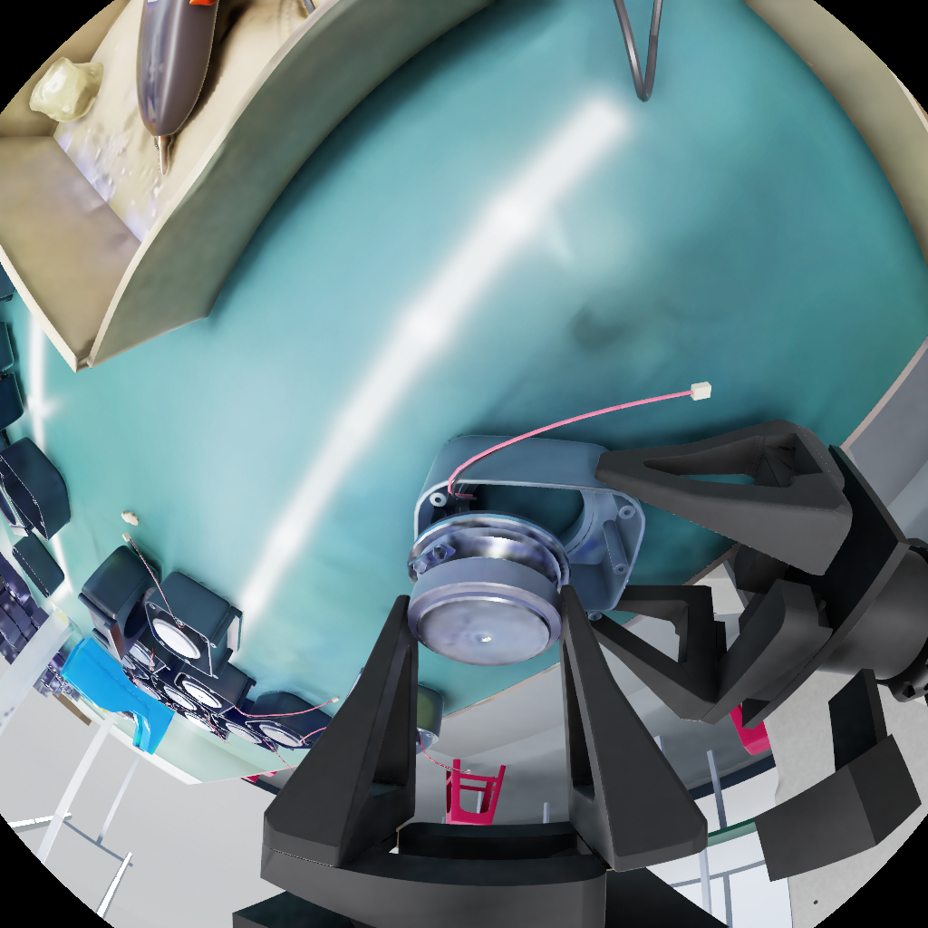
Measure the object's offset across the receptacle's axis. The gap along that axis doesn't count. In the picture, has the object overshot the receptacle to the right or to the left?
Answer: It has overshot to the left.
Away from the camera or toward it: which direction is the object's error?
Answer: Toward the camera.
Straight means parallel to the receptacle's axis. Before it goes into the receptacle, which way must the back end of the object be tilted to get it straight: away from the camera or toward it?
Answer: The back end must be tilted 5° toward the camera.
